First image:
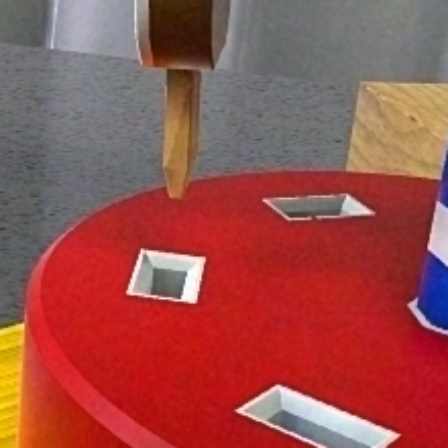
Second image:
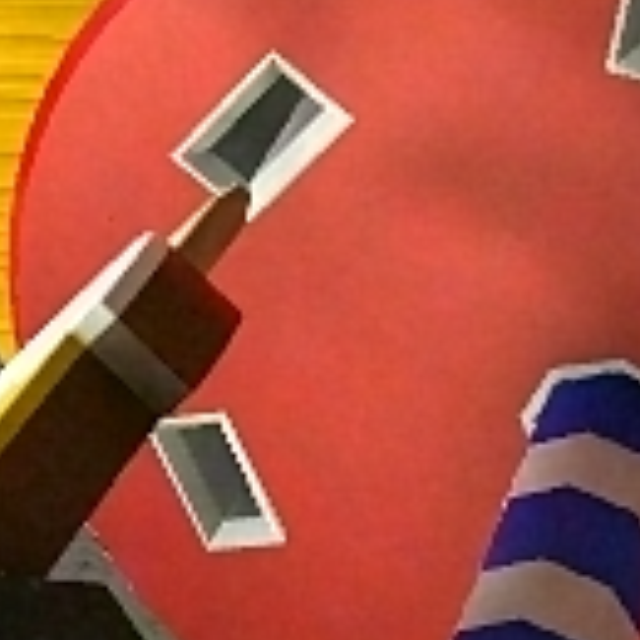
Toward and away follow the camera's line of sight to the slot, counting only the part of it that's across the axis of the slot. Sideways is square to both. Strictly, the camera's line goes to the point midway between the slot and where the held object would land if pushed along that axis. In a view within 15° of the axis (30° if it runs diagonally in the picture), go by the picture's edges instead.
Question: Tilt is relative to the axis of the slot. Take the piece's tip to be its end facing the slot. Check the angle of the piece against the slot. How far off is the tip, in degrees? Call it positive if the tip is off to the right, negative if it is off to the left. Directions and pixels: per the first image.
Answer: +4.0°
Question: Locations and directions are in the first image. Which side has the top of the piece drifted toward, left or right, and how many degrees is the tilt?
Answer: Left, 4.0°
